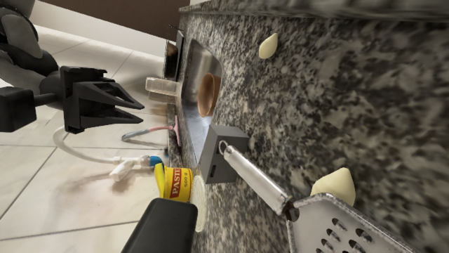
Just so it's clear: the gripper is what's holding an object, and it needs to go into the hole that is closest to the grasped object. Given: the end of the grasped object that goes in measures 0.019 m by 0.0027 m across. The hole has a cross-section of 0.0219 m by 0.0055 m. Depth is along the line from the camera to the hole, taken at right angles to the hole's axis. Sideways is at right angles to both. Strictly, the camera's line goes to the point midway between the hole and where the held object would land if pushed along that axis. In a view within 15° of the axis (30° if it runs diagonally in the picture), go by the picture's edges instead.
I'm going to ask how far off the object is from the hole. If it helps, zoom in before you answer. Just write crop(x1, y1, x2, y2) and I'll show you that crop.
crop(180, 120, 280, 220)
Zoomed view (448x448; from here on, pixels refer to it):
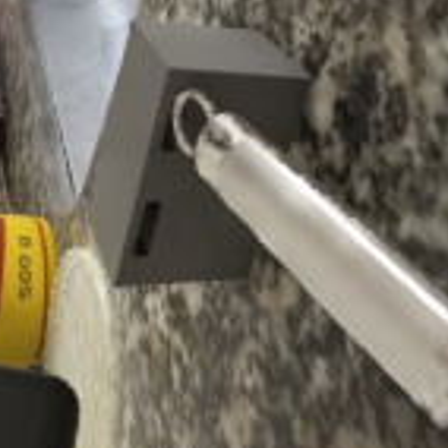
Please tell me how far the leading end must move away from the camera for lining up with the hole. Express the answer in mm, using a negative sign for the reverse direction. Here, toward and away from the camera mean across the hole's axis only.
5.0
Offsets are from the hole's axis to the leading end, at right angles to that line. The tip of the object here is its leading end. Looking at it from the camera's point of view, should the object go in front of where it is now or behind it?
behind
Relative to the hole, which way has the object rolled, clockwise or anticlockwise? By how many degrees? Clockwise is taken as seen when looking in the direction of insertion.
Clockwise, 1.6°
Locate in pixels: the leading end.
(175, 105)
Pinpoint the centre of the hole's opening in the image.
(175, 121)
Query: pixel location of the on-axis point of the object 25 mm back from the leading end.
(218, 145)
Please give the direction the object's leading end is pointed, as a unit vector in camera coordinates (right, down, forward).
[-0.49, -0.35, 0.80]
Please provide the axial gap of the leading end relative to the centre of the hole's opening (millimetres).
0.2 mm
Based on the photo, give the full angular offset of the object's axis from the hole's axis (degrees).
8.5°
